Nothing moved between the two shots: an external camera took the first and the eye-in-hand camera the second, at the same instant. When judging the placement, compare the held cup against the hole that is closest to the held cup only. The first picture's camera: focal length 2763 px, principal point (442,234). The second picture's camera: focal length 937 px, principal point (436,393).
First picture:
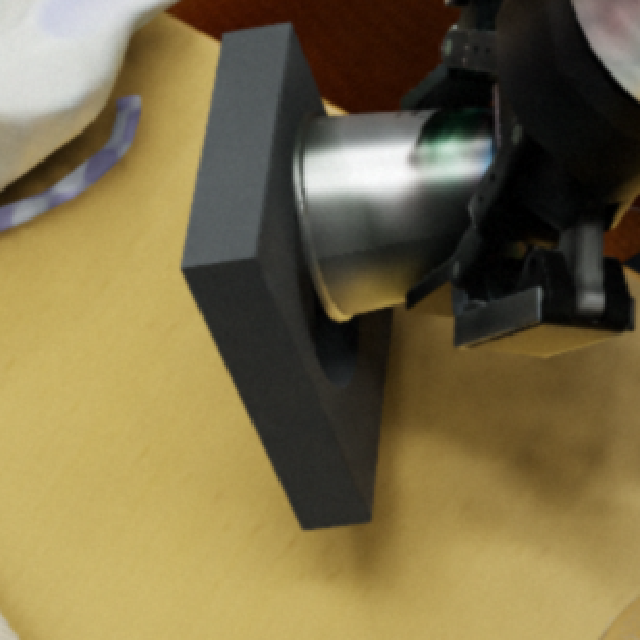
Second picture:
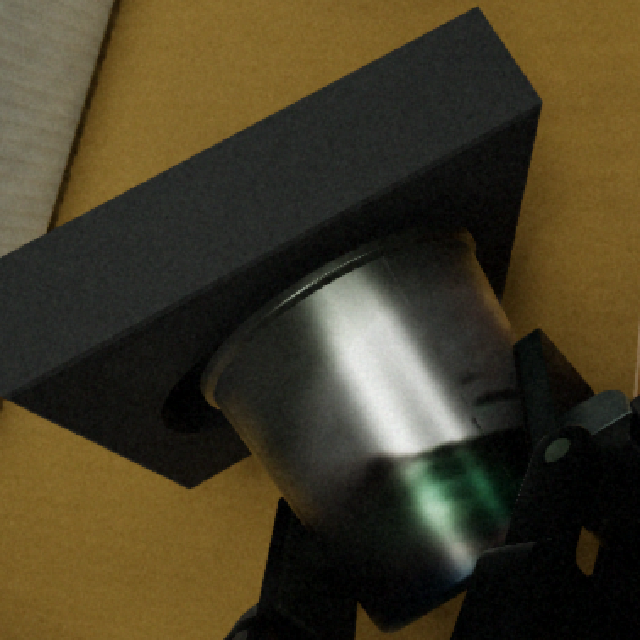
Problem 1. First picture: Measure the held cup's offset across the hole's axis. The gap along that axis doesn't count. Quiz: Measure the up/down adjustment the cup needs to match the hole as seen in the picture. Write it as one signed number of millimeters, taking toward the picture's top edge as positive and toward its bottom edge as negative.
-21 mm

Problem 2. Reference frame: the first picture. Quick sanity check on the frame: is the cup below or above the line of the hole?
Above

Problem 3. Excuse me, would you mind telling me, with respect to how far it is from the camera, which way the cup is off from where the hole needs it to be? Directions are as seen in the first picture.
Too near the camera

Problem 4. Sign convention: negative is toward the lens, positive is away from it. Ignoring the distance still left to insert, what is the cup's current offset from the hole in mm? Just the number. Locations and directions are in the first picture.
-2

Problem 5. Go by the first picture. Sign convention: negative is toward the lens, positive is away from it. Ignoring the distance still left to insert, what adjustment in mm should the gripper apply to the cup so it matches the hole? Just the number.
2
